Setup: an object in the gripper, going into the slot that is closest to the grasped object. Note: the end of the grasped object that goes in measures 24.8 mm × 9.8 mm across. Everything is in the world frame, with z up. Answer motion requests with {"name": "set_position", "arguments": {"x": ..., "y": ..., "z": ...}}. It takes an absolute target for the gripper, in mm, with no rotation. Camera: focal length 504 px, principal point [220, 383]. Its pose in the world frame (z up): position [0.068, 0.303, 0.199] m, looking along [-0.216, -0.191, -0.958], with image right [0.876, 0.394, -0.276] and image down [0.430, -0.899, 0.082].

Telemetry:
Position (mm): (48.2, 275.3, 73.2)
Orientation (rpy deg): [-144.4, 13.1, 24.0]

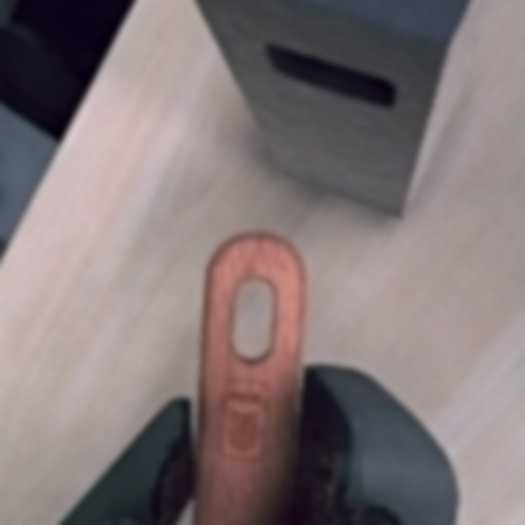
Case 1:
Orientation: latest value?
[-144.4, 13.1, 24.0]
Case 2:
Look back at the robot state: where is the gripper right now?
(48.2, 275.3, 73.2)
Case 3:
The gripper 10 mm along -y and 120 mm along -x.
{"name": "set_position", "arguments": {"x": -71.8, "y": 265.3, "z": 73.2}}
